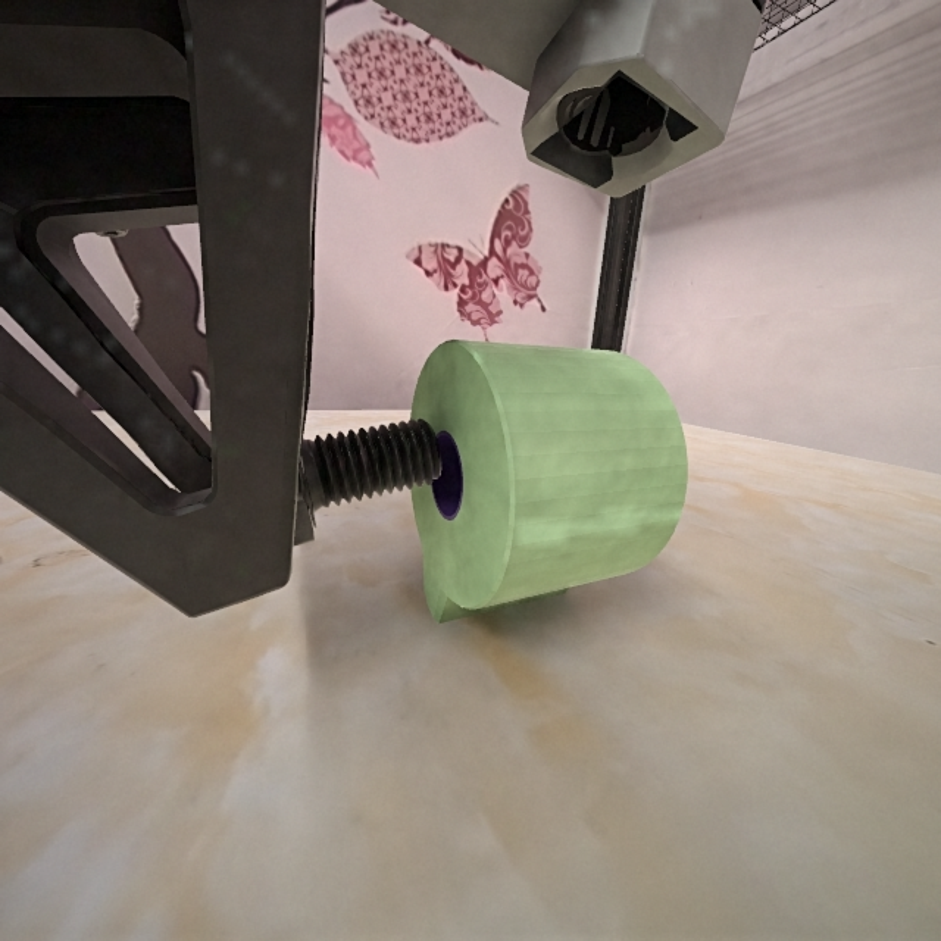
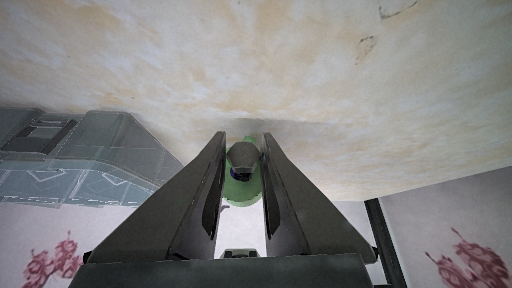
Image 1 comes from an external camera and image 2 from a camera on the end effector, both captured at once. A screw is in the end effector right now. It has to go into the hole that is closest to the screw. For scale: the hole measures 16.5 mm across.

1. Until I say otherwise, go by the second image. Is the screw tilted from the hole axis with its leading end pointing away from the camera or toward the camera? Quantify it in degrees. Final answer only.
8 degrees toward
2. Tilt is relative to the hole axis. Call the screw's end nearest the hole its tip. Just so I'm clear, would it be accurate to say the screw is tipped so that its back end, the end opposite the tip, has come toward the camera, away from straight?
No
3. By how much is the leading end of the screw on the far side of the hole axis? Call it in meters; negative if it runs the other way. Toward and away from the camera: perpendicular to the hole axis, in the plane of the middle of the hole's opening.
-0.0055
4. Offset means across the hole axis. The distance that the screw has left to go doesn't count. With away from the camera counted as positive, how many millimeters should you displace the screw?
5.5 mm
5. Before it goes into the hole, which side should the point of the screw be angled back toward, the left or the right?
It should be angled back toward the right.
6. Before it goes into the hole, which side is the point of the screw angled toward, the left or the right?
It's angled toward the left.
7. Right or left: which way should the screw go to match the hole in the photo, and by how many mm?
Left, 3.3 mm
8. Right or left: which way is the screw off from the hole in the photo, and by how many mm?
Right, 3.3 mm
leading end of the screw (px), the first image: (431, 449)
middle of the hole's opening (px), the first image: (444, 475)
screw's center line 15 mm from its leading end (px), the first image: (357, 463)
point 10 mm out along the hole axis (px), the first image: (396, 479)
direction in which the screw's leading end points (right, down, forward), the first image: [0.91, -0.20, 0.36]
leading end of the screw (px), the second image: (245, 175)
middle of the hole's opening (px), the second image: (240, 170)
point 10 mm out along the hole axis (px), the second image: (239, 166)
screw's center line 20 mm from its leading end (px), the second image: (244, 163)
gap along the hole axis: 0.0014 m
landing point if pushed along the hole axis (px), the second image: (245, 175)
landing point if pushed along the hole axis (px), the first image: (437, 448)
